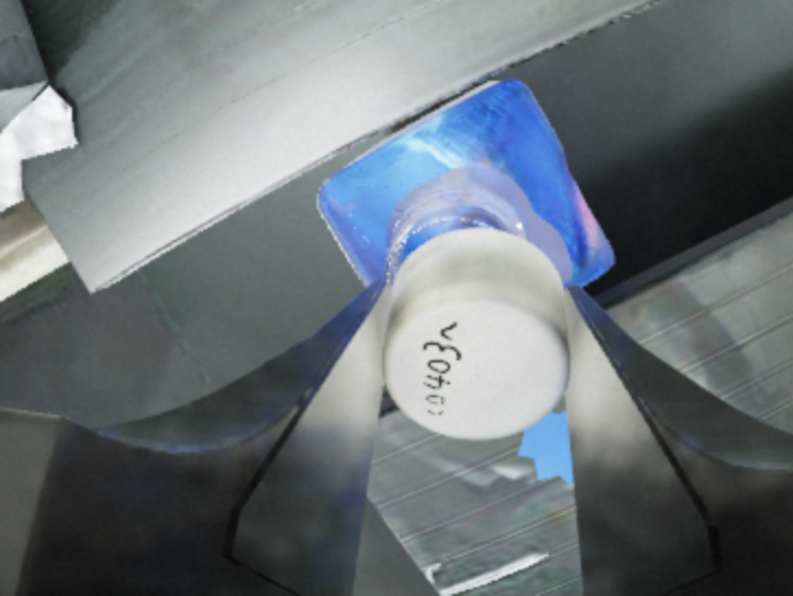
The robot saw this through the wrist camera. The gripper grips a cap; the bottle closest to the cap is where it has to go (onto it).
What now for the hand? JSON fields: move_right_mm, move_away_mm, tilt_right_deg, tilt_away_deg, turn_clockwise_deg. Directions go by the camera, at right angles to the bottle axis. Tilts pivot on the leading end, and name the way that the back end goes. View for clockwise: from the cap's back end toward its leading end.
{"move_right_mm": -6.0, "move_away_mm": -3.4, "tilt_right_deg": 1, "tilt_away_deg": -14, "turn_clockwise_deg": 0}

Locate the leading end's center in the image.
(477, 305)

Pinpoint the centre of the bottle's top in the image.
(453, 283)

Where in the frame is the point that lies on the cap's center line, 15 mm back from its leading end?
(476, 344)

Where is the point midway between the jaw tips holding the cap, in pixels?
(472, 293)

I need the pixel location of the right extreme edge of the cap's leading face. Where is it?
(564, 308)

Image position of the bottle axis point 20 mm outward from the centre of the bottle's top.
(450, 312)

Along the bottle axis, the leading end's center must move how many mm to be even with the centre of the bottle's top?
5.6 mm

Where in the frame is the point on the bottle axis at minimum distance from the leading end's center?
(452, 290)

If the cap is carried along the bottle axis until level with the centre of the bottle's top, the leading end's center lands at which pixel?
(477, 297)
